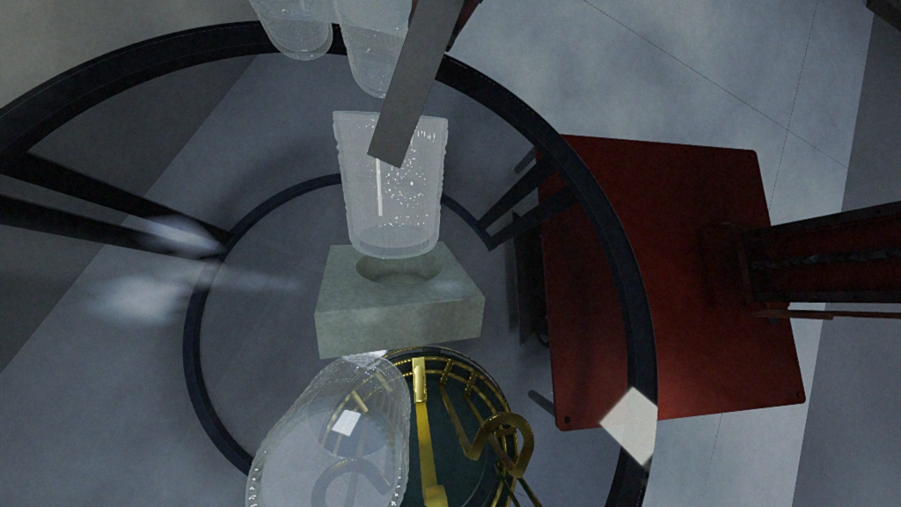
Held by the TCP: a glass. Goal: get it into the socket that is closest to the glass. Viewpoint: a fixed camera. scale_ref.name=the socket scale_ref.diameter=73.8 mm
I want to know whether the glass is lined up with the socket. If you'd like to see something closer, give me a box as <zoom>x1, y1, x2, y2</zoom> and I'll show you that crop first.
<zoom>270, 140, 460, 330</zoom>
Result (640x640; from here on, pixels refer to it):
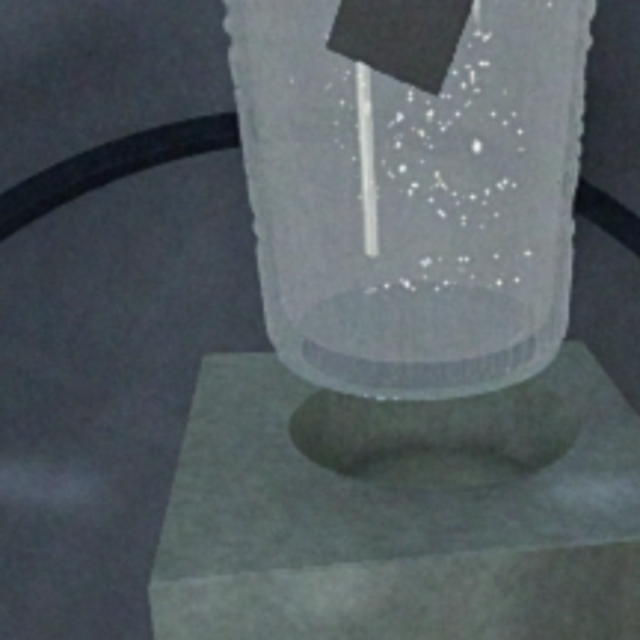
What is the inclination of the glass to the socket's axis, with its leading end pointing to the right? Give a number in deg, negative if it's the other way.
1
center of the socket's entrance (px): (438, 419)
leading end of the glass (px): (421, 346)
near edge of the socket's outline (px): (439, 488)
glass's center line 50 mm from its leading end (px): (417, 141)
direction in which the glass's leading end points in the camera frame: [-0.06, 0.92, 0.39]
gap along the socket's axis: 20.9 mm
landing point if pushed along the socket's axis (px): (421, 422)
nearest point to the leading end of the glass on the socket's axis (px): (438, 343)
